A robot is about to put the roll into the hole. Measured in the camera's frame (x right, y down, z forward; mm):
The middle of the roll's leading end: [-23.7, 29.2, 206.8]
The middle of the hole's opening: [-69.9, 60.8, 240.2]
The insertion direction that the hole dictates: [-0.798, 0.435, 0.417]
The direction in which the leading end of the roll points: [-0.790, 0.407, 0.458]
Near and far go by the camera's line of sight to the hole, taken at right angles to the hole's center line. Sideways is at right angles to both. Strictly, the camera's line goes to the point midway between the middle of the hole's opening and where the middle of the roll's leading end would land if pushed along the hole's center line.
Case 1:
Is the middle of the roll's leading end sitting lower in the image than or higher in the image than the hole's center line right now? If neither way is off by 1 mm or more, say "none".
higher
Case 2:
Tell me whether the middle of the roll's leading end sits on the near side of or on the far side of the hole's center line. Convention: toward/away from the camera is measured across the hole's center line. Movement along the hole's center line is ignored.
near side
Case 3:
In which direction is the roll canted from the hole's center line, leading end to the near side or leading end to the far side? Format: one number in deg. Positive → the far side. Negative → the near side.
3
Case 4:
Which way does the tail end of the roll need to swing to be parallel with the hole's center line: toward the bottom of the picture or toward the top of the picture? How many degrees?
up, 1°
